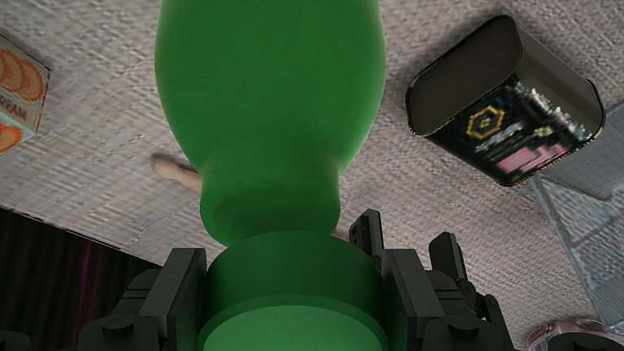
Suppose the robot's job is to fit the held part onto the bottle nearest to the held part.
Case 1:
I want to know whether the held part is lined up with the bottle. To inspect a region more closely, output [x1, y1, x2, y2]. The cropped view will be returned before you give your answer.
[140, 51, 440, 351]
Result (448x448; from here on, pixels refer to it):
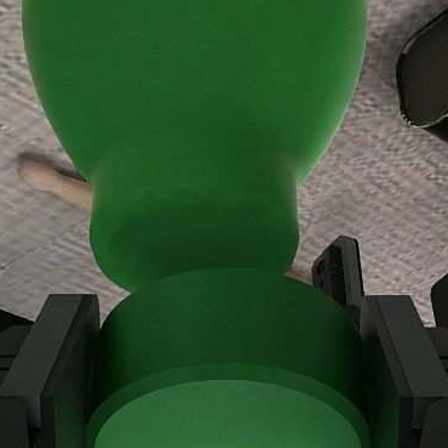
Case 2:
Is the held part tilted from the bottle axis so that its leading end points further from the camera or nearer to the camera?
Further
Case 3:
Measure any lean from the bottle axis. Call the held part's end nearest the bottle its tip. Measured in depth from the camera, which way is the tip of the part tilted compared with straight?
Away from the camera
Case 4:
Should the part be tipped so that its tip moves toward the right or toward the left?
Its tip should move toward the left.
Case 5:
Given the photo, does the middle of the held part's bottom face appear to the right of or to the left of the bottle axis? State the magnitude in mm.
Right, 5 mm
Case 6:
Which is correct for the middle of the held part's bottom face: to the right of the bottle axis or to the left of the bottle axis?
Right
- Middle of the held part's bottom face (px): [229, 356]
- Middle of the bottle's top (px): [194, 253]
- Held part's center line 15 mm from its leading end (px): [228, 443]
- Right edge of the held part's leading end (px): [362, 358]
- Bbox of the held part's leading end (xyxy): [96, 267, 362, 430]
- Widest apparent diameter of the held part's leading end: 266 px
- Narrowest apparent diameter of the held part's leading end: 162 px
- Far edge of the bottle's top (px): [196, 307]
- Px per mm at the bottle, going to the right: 6.2
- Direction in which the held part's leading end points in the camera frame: [0.00, -0.70, 0.72]
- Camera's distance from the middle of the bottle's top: 17.1 cm
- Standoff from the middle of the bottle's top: 18 mm
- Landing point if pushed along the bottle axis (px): [228, 253]
